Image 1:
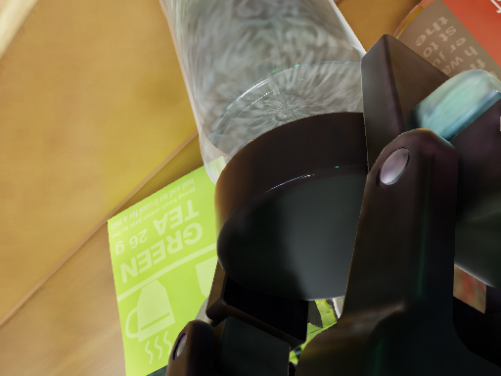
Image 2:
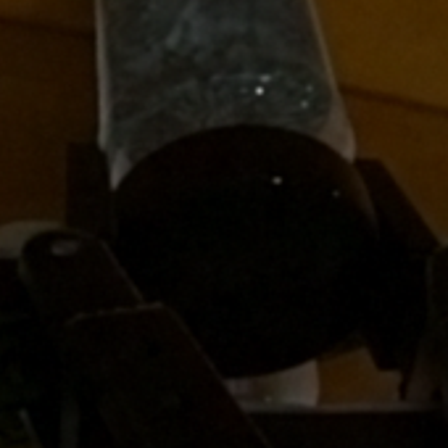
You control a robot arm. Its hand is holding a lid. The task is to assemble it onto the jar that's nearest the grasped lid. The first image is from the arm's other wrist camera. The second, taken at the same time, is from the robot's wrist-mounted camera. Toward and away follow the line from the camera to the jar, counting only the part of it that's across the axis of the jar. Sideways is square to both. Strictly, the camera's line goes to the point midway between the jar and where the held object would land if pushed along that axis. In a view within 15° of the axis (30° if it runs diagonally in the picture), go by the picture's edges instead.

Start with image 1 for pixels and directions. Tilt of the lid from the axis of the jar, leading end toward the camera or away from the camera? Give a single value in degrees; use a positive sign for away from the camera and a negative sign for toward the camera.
8
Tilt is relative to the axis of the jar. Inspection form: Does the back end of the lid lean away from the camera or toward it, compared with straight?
The back end leans 8° toward the camera.
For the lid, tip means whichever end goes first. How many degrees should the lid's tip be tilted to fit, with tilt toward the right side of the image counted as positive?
-8°
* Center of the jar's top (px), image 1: (303, 145)
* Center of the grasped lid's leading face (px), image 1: (323, 194)
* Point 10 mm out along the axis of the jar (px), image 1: (319, 181)
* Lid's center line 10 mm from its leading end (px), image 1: (332, 235)
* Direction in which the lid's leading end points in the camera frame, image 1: [-0.08, -0.77, 0.63]
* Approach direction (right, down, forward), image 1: [-0.26, -0.79, 0.56]
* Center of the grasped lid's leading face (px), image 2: (236, 234)
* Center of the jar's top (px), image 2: (229, 172)
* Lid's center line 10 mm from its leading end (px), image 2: (243, 277)
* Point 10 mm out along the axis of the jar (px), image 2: (235, 218)
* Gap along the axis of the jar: 13.2 mm
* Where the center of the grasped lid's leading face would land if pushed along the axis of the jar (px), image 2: (227, 171)
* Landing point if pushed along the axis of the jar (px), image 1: (302, 146)
